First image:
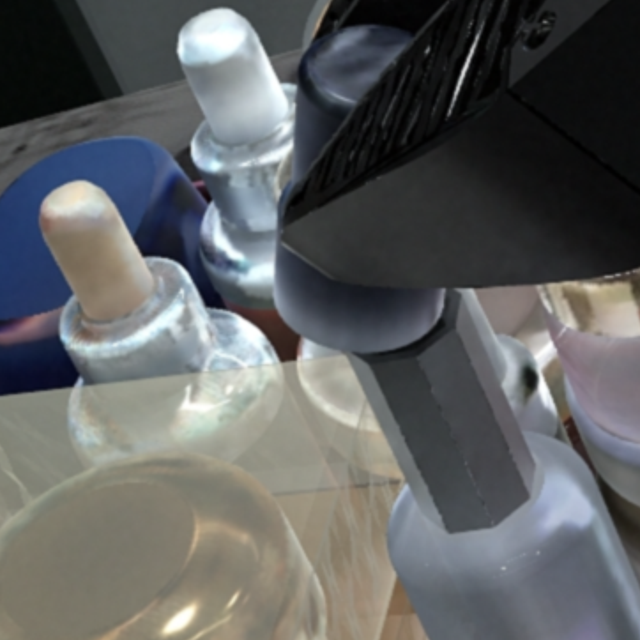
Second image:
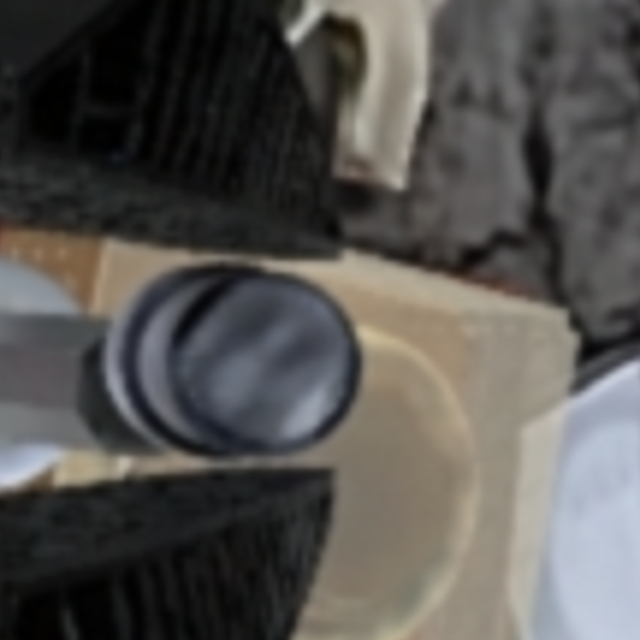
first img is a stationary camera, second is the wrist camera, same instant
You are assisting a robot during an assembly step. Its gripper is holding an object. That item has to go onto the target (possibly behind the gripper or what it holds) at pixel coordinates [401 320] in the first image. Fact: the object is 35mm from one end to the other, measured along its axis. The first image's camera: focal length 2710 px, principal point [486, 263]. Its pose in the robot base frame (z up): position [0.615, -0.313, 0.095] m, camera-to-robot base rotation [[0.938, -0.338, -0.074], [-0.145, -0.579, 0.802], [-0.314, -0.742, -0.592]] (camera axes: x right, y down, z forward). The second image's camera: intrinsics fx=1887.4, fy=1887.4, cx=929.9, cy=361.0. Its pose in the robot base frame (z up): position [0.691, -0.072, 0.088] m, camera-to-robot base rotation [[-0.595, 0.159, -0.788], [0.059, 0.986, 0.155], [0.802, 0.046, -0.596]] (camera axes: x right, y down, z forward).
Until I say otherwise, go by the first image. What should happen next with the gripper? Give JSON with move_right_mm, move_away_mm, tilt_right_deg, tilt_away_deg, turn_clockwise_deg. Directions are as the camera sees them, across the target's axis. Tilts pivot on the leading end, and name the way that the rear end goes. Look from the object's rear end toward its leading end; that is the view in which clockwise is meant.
{"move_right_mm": 3.6, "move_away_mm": 2.8, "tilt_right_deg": -22, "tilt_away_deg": 9, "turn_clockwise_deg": 0}
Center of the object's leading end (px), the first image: [358, 295]
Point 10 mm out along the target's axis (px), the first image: [374, 261]
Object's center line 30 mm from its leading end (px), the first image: [373, 100]
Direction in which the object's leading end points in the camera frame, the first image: [-0.09, 0.76, 0.64]
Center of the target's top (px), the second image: [143, 388]
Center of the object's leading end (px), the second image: [207, 359]
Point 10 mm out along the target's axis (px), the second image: [194, 393]
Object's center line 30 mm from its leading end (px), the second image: [259, 364]
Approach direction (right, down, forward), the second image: [-0.80, -0.05, 0.60]
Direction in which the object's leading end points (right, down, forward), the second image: [-0.50, -0.02, 0.87]
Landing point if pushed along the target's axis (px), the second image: [165, 355]
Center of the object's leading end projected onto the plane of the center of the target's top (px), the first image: [381, 344]
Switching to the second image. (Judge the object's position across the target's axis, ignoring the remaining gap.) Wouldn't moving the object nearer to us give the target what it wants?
Yes
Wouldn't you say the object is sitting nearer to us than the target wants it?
No
